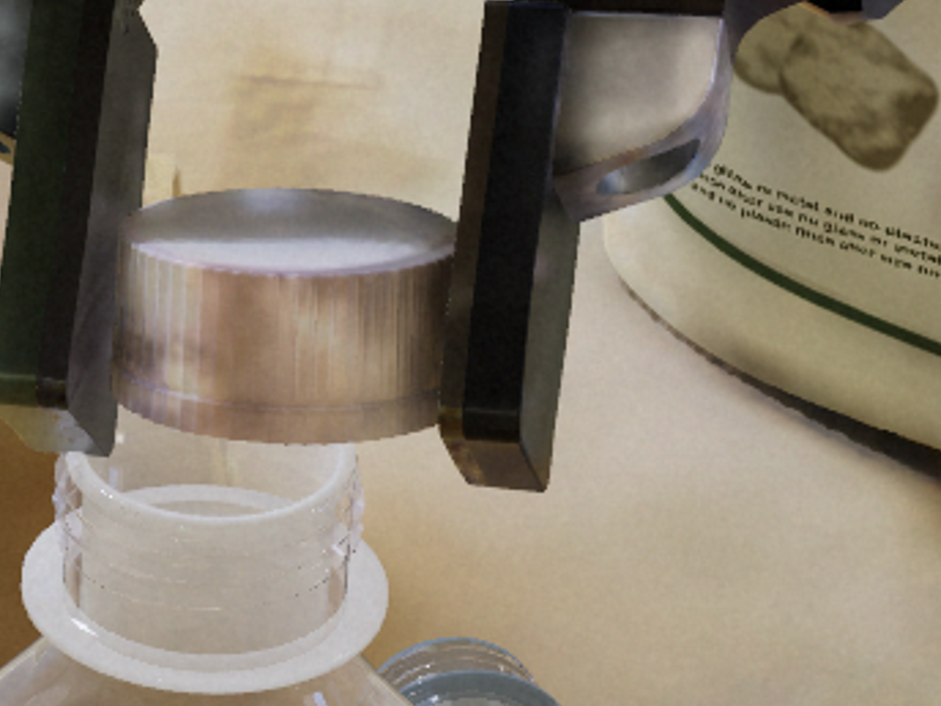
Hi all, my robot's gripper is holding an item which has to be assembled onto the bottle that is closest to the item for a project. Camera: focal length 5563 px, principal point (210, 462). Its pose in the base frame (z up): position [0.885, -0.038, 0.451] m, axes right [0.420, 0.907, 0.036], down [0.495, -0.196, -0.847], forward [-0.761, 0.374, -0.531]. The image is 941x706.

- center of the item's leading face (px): (288, 394)
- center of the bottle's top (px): (211, 448)
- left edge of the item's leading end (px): (110, 389)
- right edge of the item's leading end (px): (467, 399)
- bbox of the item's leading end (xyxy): [110, 345, 467, 447]
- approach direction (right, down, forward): [-0.04, 0.85, 0.53]
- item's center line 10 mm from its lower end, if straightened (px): (293, 293)
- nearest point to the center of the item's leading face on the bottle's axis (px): (214, 379)
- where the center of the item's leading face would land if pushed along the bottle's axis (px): (285, 463)
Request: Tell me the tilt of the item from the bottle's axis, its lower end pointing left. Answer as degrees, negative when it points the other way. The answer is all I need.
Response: -1
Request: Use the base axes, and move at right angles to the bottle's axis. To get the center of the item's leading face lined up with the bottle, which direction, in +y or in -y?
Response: -y
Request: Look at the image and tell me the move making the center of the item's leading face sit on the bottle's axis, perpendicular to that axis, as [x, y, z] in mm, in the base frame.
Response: [-4.6, -4.8, 0.0]
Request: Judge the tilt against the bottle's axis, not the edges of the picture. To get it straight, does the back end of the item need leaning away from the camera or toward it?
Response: Toward the camera
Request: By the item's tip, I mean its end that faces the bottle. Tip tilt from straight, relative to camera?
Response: 15° toward the camera.
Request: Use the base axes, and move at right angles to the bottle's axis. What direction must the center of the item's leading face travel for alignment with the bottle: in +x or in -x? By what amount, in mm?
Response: -x, 4.6 mm
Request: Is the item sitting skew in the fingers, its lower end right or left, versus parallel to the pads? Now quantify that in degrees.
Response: left, 1°
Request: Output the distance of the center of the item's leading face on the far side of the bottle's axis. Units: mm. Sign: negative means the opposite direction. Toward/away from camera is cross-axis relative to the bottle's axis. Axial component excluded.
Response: -2.0
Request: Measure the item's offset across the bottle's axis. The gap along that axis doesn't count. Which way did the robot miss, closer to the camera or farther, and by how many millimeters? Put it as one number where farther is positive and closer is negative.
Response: -2.0 mm
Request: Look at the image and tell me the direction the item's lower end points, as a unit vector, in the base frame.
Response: [0.24, -0.09, -0.97]
